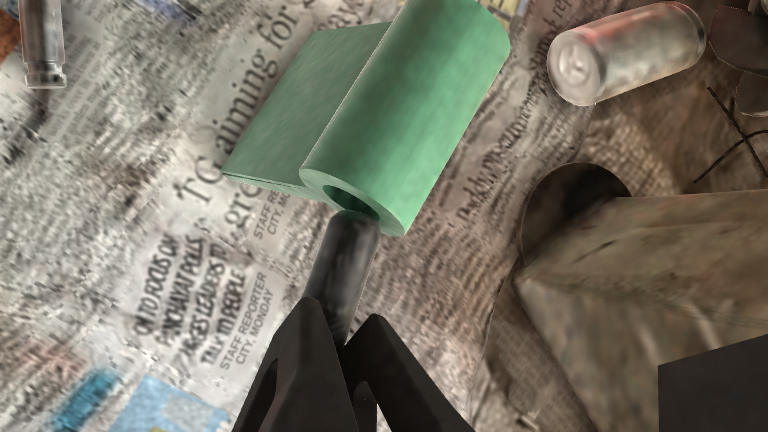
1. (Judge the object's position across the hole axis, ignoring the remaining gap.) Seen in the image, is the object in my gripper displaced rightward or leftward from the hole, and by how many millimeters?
Rightward, 3.2 mm
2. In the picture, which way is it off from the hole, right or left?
right
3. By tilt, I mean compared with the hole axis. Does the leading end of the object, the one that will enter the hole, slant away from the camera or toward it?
away
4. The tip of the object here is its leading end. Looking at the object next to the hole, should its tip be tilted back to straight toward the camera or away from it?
Its tip should be tilted back toward the camera.
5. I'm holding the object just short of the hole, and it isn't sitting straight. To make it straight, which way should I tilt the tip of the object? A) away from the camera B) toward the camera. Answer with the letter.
B
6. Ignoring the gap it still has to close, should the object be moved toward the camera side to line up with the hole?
Yes
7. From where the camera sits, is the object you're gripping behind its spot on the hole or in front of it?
Behind
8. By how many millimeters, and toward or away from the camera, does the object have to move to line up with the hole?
4.5 mm toward the camera.
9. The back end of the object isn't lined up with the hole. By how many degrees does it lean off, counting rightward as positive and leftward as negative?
+11°
